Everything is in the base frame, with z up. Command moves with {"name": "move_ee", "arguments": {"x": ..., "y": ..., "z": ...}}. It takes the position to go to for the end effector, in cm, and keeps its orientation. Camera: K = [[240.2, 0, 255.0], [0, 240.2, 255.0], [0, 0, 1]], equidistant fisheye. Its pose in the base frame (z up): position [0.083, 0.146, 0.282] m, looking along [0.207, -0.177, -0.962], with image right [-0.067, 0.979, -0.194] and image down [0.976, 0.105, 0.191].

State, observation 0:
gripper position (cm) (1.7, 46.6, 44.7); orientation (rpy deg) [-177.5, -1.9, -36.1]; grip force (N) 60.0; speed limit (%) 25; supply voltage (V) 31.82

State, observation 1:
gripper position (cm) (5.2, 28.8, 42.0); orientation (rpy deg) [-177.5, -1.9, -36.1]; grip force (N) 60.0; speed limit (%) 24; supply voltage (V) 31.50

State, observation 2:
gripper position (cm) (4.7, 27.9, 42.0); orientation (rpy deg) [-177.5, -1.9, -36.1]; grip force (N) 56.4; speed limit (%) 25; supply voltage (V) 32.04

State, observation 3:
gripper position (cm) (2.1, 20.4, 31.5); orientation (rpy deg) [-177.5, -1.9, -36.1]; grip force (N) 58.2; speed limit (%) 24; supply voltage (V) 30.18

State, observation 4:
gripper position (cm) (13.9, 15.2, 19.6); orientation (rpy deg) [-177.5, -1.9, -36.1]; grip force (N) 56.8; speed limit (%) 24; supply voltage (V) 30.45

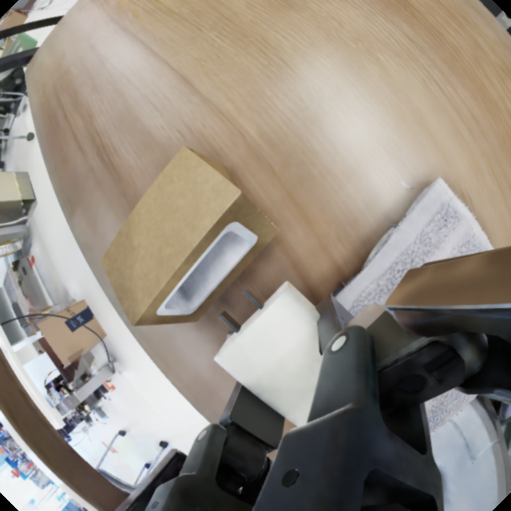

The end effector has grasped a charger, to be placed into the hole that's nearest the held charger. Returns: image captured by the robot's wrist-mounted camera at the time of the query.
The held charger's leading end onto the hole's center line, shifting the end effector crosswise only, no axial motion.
{"name": "move_ee", "arguments": {"x": 13.8, "y": 15.2, "z": 19.8}}
